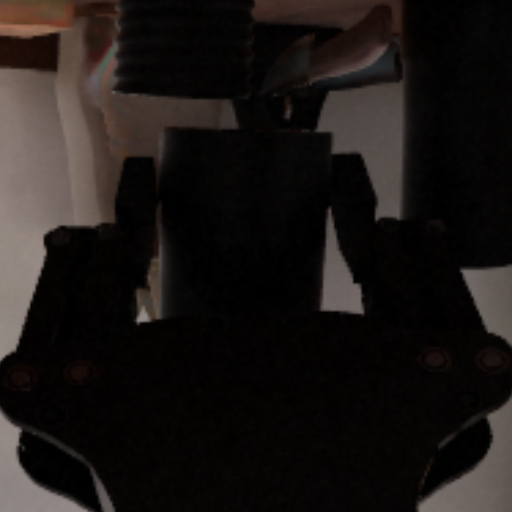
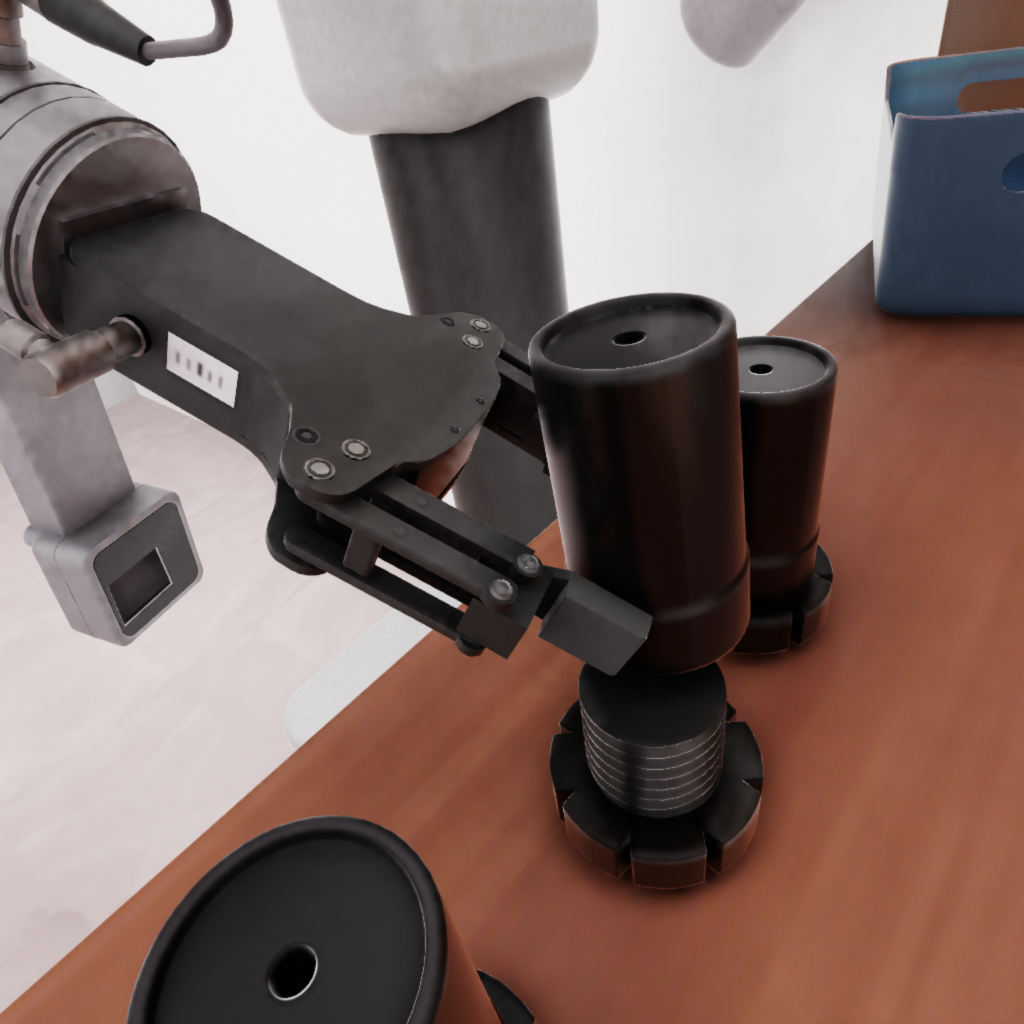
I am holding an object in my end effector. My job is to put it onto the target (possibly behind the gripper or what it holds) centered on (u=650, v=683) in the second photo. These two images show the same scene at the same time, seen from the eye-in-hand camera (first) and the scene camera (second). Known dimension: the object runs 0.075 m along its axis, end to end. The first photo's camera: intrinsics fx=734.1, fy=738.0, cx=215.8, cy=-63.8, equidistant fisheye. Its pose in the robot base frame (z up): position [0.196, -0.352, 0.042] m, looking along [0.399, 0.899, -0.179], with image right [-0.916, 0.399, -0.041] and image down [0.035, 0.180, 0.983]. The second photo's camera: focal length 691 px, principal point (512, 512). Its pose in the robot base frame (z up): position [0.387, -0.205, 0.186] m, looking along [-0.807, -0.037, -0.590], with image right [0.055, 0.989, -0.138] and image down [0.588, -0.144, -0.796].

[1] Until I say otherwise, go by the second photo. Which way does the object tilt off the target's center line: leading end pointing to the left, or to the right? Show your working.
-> Leading end at (660, 609)
50 mm back along its center line: (640, 440)
If it were straight, that would be at (657, 441)
The difference has a component of 16.9 px to the left
At about 4.81 px/mm, that's 16.9 / 4.81 = 3.5 mm
Its tail end leans asin(3.5 / 50) = 4° that way, so its leading end points to the right
Answer: Right
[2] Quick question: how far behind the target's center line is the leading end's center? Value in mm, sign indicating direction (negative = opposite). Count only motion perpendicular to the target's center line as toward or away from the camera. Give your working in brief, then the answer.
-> The second photo: leading end at (660, 609), target at (650, 683)
The first photo: leading end at (247, 129), target at (180, 95)
Let g be the gap along the axis, d the offset away from the second photo's camera, and s the offset to the right in the second photo
s ≈ 2.8 mm
In the second photo it looks 18.1 mm out along the axis: 0.63 g + 0.78 d - 0.01 s = 18.1
In the first photo it looks 8.0 mm out along the axis: 1.0 g + 0.01 d - 0.04 s = 8.0
Solving: g = 7.9 mm, d = 16.8 mm
Answer: 16.8
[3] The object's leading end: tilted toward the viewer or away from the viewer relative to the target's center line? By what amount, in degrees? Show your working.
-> Leading end at (660, 609)
50 mm back along its center line: (640, 440)
If it were straight, that would be at (657, 441)
The difference has a component of 2.2 px away from the viewer
At about 2.47 px/mm, that's 2.2 / 2.47 = 0.9 mm
Its tail end leans asin(0.9 / 50) = 1° that way, so its leading end points toward the viewer
Answer: Toward, 1°
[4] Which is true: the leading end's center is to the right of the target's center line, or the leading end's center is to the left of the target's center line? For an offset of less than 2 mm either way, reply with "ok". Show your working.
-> Leading end at (660, 609), target at (650, 683)
Gap along the axis ≈ 8.0 mm
Pushed straight on, it lands at (660, 631)
Its miss has a component of 11.4 px to the right
Scale that way ≈ 4.07 px/mm
Offset = 11.4 / 4.07 = 2.8 mm
Answer: Right
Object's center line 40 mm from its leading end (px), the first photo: (241, 285)
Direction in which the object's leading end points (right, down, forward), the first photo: [0.04, -0.97, 0.25]
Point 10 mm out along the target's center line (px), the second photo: (649, 655)
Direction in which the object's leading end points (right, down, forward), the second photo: [0.20, 0.80, 0.56]
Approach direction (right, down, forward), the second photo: [0.14, 0.80, 0.59]
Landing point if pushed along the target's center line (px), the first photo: (248, 98)
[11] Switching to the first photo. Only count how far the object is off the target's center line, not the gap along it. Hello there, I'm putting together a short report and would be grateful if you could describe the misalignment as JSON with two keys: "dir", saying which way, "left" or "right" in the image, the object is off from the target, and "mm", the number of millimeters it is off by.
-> {"dir": "right", "mm": 17.1}
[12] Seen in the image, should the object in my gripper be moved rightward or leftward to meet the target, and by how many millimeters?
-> Leftward, 17.1 mm
